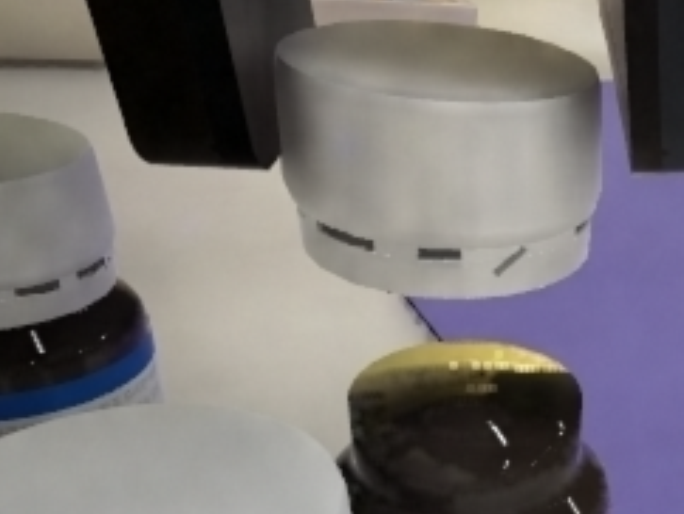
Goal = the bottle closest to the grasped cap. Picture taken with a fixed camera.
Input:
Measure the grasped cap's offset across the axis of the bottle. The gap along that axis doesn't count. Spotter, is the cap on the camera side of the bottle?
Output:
No
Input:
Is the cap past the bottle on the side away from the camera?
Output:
Yes
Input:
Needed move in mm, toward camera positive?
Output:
2.0 mm
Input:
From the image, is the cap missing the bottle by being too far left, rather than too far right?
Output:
Yes
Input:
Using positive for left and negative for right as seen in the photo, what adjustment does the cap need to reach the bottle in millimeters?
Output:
-1.0 mm
